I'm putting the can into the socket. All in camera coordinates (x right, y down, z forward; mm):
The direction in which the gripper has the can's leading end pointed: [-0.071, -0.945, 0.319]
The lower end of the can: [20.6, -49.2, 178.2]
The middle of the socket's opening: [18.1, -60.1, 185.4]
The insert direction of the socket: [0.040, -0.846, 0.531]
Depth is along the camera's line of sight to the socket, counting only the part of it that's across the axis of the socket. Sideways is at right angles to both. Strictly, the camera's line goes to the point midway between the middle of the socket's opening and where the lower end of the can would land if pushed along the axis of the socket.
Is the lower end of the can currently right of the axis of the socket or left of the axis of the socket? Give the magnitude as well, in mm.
Right, 3.0 mm
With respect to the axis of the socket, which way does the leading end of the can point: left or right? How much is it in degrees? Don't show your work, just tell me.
Left, 5 degrees
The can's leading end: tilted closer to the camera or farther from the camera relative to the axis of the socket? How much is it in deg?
Closer, 14 degrees
